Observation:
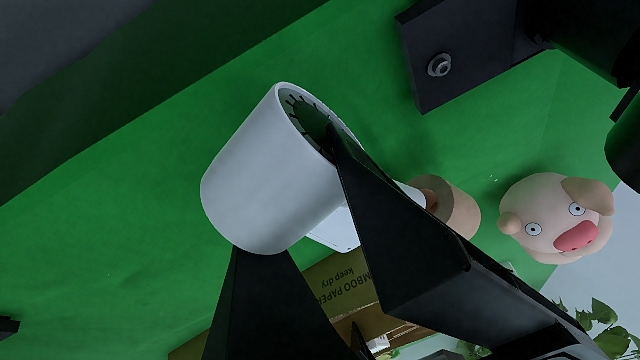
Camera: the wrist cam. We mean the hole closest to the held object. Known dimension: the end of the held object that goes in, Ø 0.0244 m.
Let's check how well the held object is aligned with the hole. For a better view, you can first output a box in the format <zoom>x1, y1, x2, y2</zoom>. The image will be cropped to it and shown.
<zoom>370, 160, 470, 260</zoom>
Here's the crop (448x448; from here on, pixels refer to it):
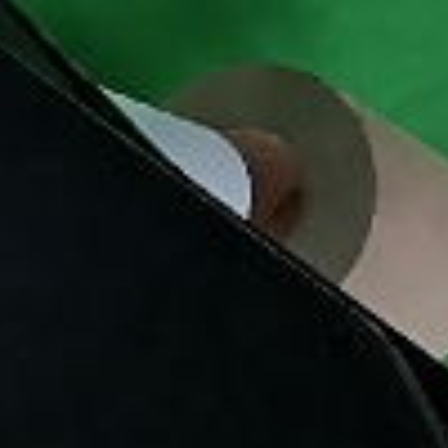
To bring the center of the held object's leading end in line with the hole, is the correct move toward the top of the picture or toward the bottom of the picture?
up
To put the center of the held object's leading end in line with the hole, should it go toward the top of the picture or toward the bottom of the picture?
up
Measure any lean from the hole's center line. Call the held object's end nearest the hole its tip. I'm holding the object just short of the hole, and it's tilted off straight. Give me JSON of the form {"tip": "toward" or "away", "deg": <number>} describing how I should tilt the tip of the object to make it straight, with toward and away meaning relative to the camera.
{"tip": "toward", "deg": 8.5}
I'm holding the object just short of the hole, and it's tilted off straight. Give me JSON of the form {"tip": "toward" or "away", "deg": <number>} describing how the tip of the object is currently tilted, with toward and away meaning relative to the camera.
{"tip": "away", "deg": 8.5}
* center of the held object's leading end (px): (182, 197)
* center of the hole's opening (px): (236, 197)
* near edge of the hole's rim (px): (297, 224)
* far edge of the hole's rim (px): (179, 171)
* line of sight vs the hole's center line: 30.7 degrees
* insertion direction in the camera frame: [0.71, 0.28, 0.65]
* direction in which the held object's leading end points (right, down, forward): [0.63, 0.18, 0.75]
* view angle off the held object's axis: 24.2 degrees
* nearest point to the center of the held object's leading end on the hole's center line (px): (190, 176)
